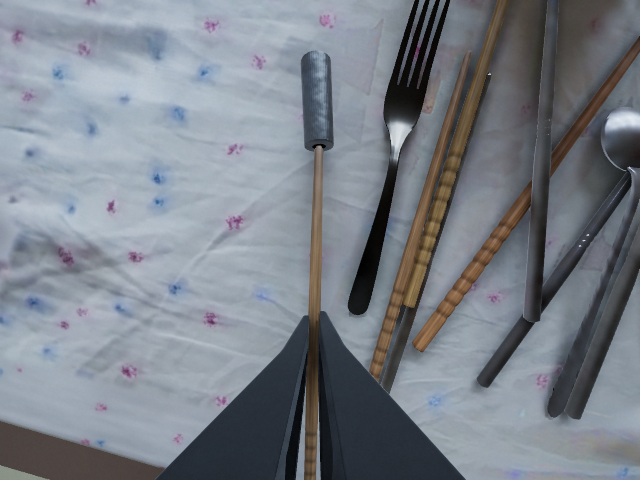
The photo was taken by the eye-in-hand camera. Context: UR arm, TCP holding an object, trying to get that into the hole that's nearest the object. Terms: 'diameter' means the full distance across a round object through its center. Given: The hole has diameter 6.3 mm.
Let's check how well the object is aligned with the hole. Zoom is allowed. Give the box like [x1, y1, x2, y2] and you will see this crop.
[250, 110, 350, 210]
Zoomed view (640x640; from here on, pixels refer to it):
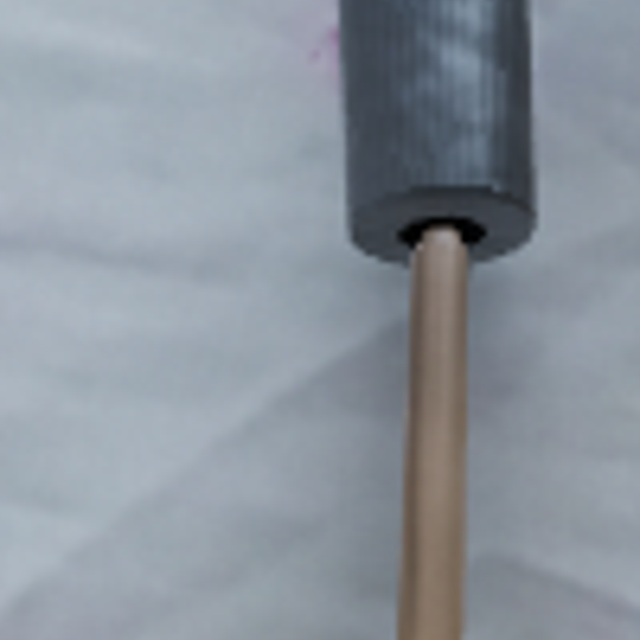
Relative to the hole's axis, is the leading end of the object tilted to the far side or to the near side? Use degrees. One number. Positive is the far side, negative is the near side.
-4.5
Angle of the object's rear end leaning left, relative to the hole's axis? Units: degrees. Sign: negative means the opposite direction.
3.9
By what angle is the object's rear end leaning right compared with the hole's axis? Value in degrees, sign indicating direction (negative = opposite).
-3.9
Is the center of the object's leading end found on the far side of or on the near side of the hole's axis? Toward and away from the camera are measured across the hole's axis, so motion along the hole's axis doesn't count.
near side
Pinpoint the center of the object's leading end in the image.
[441, 233]
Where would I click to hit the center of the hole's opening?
[442, 234]
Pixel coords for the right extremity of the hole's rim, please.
[486, 232]
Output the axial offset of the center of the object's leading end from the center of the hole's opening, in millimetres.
1 mm
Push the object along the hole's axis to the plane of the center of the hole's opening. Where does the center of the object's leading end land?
[440, 212]
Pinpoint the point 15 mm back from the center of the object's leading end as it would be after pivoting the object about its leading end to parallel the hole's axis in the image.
[449, 454]
